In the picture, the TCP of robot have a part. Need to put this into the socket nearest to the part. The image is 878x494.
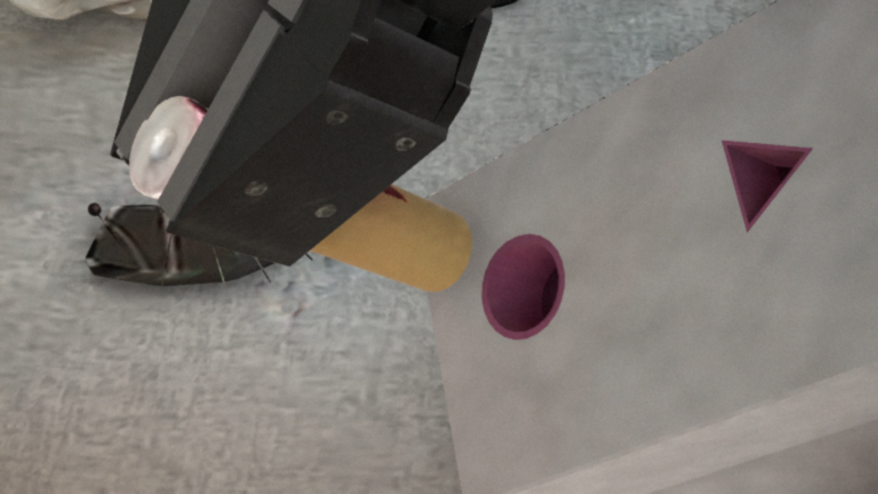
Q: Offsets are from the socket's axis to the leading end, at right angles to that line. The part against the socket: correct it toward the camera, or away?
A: toward the camera
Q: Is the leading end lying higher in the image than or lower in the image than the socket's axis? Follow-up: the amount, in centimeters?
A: 0.30 cm higher
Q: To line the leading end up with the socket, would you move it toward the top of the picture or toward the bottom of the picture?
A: Down
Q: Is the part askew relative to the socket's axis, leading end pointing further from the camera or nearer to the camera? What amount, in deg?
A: 1° further
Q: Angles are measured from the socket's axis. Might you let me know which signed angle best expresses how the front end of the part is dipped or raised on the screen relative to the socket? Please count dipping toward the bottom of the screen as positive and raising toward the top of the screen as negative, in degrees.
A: +5°
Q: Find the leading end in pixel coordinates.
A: (440, 251)
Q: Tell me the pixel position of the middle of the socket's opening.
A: (522, 286)
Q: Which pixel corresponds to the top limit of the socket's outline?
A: (533, 241)
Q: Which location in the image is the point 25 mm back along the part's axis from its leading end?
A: (355, 219)
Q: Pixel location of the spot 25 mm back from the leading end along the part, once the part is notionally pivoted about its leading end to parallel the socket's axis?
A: (350, 229)
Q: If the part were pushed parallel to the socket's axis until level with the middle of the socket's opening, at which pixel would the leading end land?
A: (491, 264)
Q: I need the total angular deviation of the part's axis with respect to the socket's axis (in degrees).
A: 5
